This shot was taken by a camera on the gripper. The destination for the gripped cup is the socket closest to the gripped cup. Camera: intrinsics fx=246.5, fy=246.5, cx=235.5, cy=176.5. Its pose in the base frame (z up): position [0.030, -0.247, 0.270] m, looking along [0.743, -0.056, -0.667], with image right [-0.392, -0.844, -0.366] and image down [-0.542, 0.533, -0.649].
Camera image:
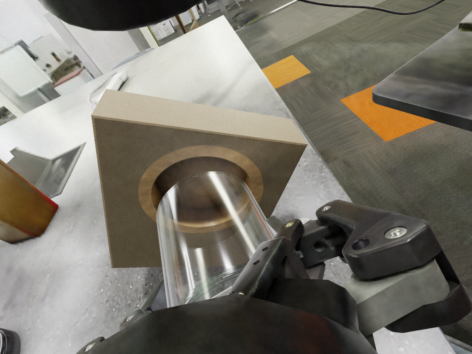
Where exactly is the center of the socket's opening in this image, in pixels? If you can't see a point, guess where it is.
(203, 196)
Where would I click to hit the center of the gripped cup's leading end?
(207, 212)
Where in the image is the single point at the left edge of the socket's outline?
(152, 201)
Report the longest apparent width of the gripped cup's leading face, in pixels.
99 px
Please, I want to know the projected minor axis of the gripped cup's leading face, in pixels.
74 px
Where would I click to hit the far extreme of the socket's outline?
(206, 226)
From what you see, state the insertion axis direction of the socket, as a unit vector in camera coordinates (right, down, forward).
[-0.16, -0.66, 0.73]
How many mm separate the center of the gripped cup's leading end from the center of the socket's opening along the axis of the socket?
9 mm
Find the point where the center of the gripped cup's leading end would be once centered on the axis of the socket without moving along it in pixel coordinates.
(204, 204)
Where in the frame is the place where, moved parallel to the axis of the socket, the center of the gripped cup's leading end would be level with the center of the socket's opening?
(206, 204)
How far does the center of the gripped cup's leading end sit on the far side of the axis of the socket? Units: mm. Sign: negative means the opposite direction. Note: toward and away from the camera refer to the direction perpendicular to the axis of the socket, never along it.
11
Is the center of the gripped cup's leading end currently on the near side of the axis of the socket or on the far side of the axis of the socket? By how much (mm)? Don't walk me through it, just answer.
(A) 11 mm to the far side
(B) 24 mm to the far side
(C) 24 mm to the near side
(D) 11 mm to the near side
A
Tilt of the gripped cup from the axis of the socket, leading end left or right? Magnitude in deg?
left, 9°
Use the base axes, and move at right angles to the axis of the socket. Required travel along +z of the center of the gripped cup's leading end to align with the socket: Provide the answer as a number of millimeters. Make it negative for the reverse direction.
11
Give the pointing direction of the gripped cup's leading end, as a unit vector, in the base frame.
[0.99, -0.06, -0.09]
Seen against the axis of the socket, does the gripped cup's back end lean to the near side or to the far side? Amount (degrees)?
near side, 10°
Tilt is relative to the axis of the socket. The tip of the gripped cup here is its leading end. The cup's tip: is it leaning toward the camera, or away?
away
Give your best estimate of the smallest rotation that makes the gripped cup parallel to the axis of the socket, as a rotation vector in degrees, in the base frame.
[-1, -5, -12]
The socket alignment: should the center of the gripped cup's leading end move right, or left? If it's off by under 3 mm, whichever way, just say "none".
none
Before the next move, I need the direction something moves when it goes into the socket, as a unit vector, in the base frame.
[0.97, -0.26, 0.00]
